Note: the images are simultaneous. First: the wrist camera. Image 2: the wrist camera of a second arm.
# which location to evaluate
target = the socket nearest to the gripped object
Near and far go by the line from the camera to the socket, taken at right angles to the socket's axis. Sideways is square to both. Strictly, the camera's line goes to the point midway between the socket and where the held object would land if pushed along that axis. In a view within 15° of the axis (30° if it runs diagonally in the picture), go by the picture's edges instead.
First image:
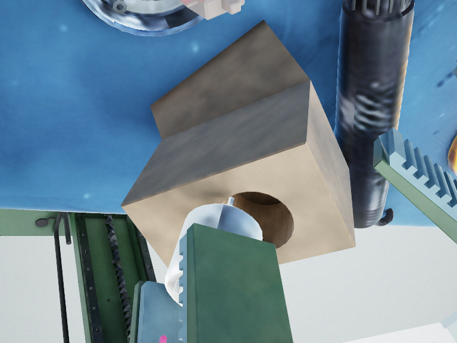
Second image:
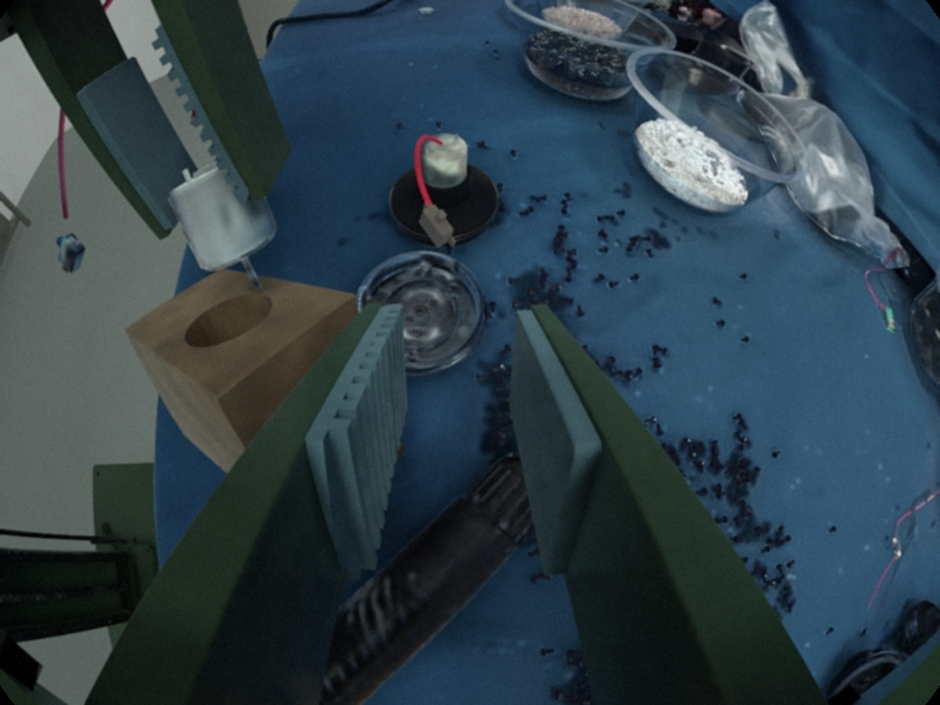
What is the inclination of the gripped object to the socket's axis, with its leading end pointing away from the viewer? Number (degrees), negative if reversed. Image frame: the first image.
-8

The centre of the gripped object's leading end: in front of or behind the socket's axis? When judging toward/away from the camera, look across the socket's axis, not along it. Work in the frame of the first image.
In front
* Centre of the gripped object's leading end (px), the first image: (231, 198)
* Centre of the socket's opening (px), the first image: (254, 223)
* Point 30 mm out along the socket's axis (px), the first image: (240, 291)
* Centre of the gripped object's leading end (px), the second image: (258, 287)
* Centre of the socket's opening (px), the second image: (227, 318)
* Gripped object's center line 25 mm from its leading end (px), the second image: (222, 209)
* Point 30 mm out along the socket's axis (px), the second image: (192, 212)
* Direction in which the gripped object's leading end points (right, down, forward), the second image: [0.17, 0.75, 0.64]
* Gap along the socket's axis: 2 mm
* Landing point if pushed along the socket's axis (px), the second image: (260, 294)
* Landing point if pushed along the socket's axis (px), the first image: (232, 194)

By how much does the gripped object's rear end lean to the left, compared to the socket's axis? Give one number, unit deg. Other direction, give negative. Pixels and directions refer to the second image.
8

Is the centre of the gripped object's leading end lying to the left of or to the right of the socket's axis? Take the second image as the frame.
Right

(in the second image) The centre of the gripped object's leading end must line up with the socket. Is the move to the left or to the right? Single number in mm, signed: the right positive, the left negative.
-11
